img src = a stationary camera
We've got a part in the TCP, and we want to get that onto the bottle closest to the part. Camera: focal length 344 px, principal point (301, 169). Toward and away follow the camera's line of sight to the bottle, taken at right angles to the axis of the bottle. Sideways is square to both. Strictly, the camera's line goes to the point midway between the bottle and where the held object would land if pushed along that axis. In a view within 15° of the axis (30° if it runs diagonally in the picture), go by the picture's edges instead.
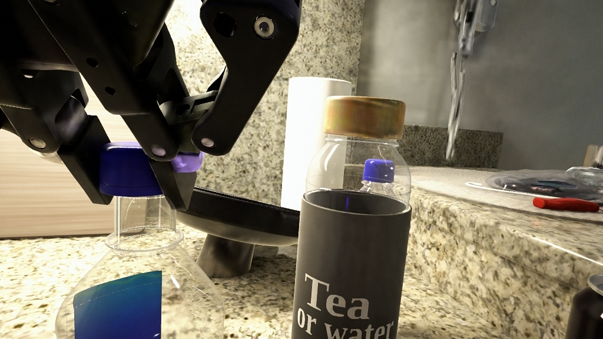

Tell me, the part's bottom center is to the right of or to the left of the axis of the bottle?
left
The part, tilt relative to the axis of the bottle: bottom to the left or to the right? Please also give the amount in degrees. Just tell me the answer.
0°
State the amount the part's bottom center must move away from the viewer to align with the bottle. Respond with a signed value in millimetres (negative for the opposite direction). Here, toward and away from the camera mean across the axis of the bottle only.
-2.2
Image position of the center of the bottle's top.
(146, 192)
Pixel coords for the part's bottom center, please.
(138, 189)
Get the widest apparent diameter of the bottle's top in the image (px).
63 px
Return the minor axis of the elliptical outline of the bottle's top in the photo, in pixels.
13 px
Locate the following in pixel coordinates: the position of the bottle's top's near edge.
(146, 199)
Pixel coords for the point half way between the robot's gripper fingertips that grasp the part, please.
(148, 189)
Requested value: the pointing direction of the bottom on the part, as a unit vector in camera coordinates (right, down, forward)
[-0.07, 0.99, 0.15]
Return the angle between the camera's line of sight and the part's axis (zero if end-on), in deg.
77°
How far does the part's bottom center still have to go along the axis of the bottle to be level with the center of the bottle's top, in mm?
1.0 mm
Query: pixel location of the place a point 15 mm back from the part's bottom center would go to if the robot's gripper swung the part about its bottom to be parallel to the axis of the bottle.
(138, 155)
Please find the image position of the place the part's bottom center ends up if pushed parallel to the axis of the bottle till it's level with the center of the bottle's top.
(138, 191)
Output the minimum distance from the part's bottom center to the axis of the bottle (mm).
3.8 mm
